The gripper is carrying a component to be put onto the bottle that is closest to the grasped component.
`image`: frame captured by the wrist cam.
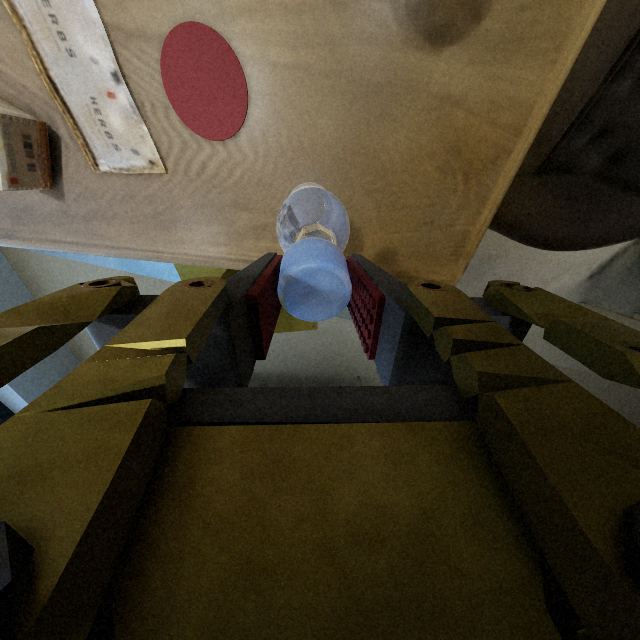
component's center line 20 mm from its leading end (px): (315, 293)
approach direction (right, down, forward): [-0.05, -0.56, 0.83]
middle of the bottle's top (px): (316, 252)
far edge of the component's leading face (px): (316, 295)
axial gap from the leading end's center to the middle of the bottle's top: 26.7 mm
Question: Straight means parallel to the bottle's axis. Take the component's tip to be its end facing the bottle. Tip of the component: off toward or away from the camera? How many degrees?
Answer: Toward, 9°
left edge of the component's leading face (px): (281, 272)
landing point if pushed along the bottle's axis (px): (312, 252)
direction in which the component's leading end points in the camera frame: [-0.04, -0.68, 0.73]
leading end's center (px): (313, 269)
